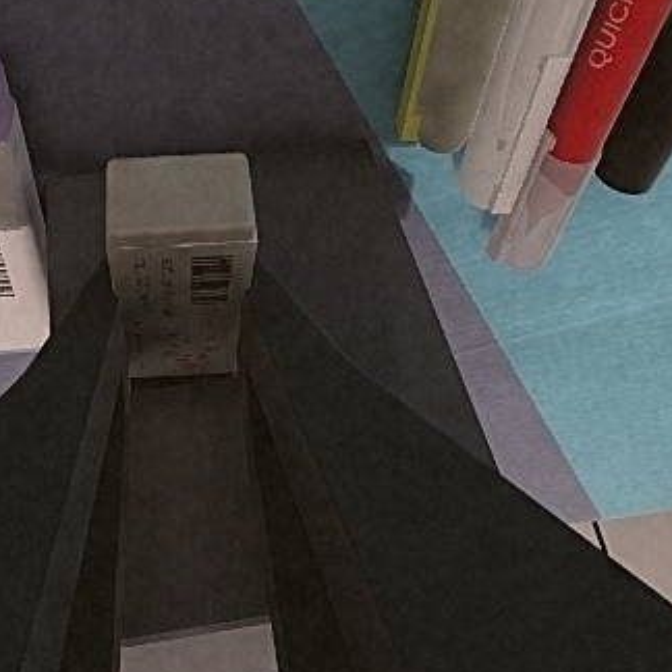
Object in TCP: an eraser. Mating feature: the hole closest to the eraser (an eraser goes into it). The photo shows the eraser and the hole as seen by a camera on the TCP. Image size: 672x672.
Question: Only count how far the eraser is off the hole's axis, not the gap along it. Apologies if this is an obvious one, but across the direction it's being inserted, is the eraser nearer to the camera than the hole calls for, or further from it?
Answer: nearer

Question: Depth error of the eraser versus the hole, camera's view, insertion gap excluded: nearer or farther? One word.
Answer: nearer

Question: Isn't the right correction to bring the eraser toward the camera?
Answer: No

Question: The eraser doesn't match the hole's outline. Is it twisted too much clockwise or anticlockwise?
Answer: clockwise

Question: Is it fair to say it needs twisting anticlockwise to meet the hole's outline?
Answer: Yes

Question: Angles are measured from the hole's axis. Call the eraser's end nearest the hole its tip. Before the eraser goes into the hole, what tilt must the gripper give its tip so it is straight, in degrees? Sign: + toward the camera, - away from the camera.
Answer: +8°

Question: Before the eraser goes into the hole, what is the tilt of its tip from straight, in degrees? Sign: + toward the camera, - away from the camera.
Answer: -8°

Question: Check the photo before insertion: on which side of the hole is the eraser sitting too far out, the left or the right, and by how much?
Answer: The left, 1 mm
